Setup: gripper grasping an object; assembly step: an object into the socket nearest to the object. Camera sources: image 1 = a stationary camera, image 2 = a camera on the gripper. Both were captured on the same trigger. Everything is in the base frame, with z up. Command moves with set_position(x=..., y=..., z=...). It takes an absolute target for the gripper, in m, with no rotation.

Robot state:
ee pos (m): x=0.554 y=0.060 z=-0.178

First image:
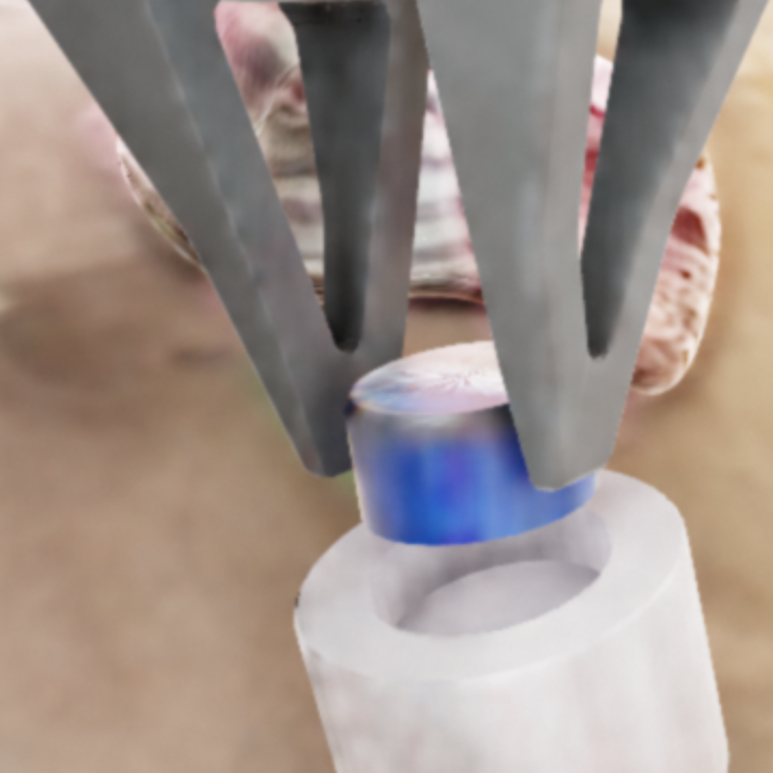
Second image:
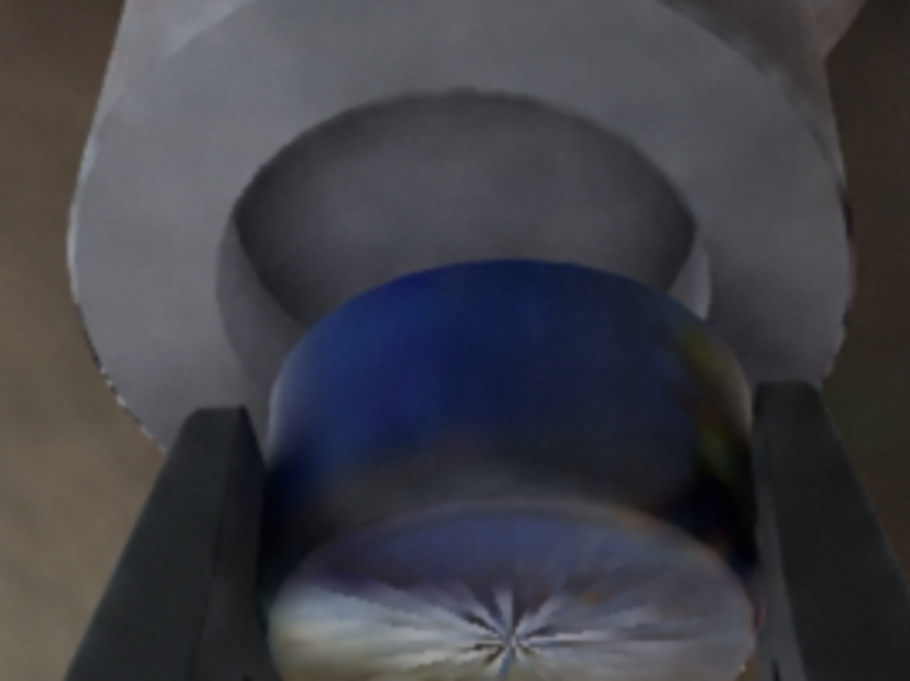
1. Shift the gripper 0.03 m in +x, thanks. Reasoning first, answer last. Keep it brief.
Now at x=0.554 y=0.060 z=-0.178
Move by x=0.030 y=0.000 z=0.000
x: 0.554 + 0.030 = 0.584
y: 0.060 + 0.000 = 0.060
z: -0.178 + 0.000 = -0.178
Answer: set_position(x=0.584, y=0.060, z=-0.178)
